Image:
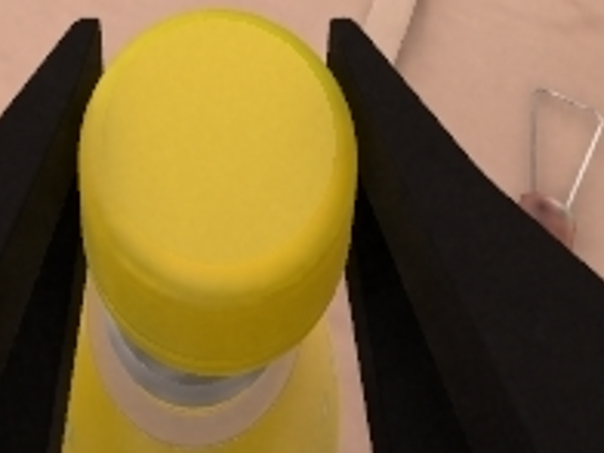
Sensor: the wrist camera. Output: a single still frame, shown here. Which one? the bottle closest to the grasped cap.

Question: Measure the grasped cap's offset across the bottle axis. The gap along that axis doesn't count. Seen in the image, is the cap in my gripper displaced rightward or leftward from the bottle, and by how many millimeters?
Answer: Rightward, 2.6 mm

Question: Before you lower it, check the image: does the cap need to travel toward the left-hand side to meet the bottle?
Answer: Yes

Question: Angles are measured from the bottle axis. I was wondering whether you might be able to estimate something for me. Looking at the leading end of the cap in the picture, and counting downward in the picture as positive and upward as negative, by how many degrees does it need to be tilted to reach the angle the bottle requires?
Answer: -6°

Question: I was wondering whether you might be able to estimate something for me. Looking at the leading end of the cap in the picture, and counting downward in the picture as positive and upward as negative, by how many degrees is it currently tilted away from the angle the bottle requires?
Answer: +6°
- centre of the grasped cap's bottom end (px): [216, 206]
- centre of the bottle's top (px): [195, 260]
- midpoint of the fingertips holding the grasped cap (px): [214, 55]
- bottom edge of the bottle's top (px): [193, 388]
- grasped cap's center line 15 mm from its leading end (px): [218, 140]

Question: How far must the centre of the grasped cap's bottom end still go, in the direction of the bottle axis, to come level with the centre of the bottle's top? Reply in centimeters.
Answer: Hard to tell from nearly end-on: roughly 1.40 to 2.80 cm. A look from the side would help.
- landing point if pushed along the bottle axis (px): [214, 260]
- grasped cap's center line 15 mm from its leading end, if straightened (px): [217, 157]
